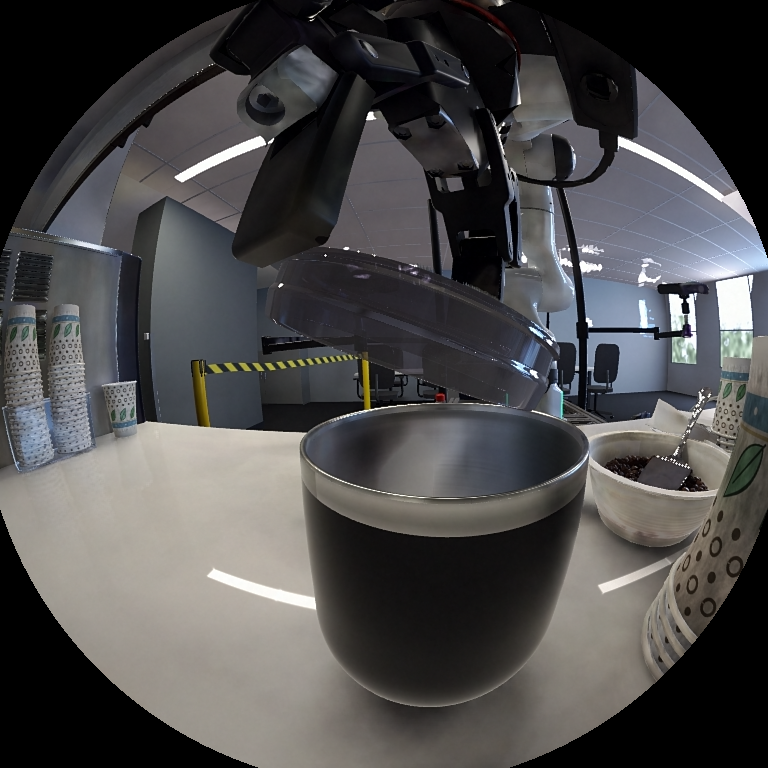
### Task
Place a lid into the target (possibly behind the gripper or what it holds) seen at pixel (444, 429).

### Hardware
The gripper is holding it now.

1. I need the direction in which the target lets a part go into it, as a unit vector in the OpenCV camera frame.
[0.04, 0.99, 0.11]

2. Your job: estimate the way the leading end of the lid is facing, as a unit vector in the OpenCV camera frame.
[-0.33, 0.93, 0.19]

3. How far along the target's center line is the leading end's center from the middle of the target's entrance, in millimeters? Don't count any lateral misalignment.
20.5 mm

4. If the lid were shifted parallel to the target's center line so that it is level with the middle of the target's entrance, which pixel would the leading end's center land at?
[403, 431]

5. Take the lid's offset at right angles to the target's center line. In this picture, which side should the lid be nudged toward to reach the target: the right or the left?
It should be nudged toward the right.

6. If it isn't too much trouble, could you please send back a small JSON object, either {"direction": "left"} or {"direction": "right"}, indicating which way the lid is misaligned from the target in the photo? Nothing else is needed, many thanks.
{"direction": "left"}

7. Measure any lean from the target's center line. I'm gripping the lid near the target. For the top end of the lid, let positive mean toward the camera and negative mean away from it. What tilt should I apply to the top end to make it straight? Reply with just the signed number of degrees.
-2.0

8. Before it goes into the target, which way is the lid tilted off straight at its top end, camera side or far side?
Camera side

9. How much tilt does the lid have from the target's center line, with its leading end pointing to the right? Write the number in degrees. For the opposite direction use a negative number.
-22.0

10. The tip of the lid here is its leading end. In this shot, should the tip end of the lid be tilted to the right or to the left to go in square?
It should be tilted to the right.
